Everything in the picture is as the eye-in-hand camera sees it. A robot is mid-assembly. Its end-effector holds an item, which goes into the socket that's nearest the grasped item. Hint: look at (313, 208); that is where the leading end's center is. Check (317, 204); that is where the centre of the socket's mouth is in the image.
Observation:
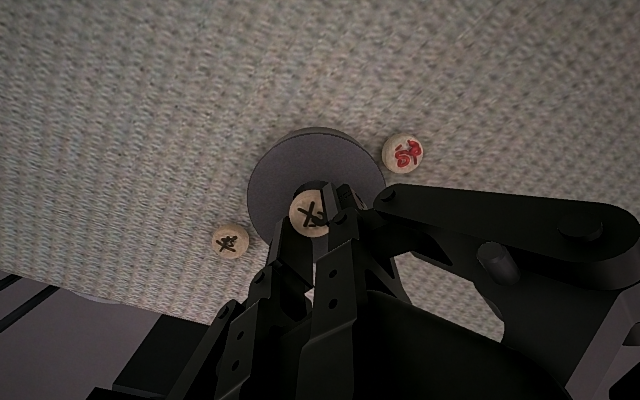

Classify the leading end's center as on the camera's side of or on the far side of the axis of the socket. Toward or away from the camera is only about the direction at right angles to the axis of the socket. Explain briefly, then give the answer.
Leading end at (313, 208), socket at (317, 204)
Gap along the axis ≈ 11.5 mm
Pushed straight in, it lands at (313, 201)
Its miss has a component of 3.5 px towards the camera
Scale that way ≈ 1.58 px/mm
Offset = 3.5 / 1.58 = 2.2 mm
=> camera's side
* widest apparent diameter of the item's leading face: 44 px
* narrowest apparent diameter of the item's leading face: 39 px
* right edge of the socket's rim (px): (342, 205)
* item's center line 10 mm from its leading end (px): (313, 217)
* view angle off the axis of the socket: 22 degrees
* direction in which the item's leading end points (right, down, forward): [-0.05, -0.42, 0.90]
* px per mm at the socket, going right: 1.7
